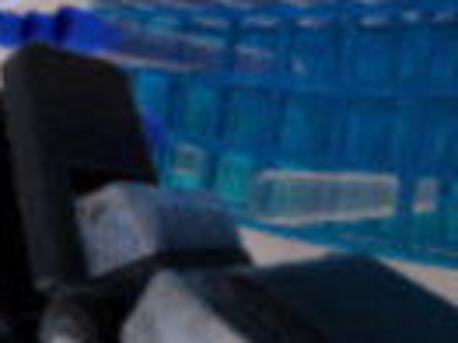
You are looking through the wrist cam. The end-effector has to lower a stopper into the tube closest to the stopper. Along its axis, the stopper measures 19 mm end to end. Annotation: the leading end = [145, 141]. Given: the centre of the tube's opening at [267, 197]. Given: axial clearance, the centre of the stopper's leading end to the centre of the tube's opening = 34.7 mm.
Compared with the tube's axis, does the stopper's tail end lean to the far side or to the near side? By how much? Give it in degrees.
Hard to tell from this view: probably between 16.0 degrees to the near side and 15.0 degrees to the far side. I'd look again from closer, or from another side.
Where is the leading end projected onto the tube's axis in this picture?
[149, 193]
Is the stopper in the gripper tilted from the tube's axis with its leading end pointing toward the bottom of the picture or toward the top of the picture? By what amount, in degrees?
Hard to tell from this view: probably between 15.0 degrees up and 16.0 degrees down. A closer look or another angle would help.
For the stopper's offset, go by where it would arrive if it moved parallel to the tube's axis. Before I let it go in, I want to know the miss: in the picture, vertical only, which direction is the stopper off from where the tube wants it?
Up
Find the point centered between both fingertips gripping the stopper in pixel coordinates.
[37, 83]
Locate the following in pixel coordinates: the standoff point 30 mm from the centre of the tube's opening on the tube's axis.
[168, 194]
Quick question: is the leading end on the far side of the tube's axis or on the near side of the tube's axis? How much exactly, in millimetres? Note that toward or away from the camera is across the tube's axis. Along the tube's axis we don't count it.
far side, 2.5 mm
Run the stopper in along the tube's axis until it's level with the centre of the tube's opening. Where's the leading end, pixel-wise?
[261, 154]
